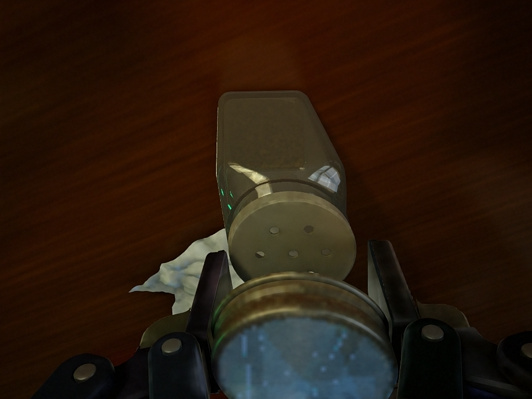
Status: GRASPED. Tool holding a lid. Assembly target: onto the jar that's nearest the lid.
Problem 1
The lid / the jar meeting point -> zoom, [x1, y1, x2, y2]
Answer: [150, 79, 470, 399]
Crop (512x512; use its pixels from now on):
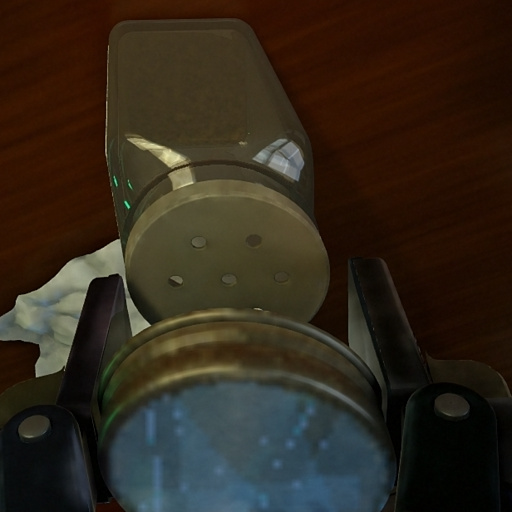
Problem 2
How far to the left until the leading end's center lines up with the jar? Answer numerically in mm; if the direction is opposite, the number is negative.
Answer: -2.0
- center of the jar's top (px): (230, 279)
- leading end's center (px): (241, 413)
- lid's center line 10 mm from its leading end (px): (243, 467)
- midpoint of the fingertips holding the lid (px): (237, 300)
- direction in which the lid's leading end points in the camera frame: [0.03, -0.56, 0.83]
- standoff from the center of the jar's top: 33.9 mm
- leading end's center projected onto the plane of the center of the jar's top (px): (220, 279)
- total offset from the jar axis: 2.1 mm
